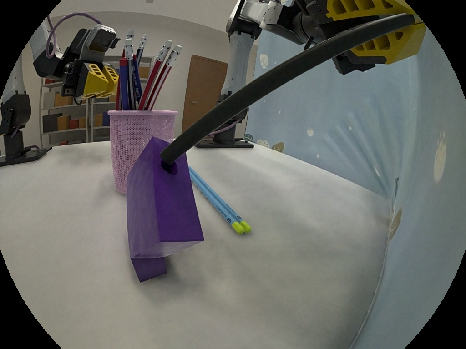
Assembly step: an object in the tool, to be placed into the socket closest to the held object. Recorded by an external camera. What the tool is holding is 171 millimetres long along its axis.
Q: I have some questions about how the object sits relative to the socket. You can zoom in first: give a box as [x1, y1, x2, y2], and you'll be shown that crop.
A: [110, 110, 210, 210]
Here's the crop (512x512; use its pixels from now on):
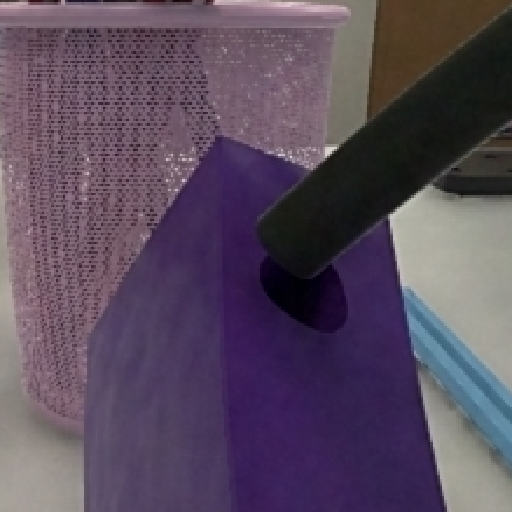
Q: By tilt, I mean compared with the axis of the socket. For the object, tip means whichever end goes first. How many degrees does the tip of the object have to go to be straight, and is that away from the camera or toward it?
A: 5°, away from the camera
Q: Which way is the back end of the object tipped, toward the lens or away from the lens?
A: Away from the lens
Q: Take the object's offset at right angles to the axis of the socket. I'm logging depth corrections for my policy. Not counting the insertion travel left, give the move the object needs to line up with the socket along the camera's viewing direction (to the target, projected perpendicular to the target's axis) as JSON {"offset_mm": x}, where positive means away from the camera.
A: {"offset_mm": 2.8}
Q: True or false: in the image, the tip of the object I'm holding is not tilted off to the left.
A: False
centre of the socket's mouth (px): (306, 286)
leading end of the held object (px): (289, 242)
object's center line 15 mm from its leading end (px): (407, 143)
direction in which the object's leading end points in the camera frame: [-0.81, 0.48, 0.34]
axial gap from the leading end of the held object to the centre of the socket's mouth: 4.9 mm
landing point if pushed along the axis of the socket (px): (262, 273)
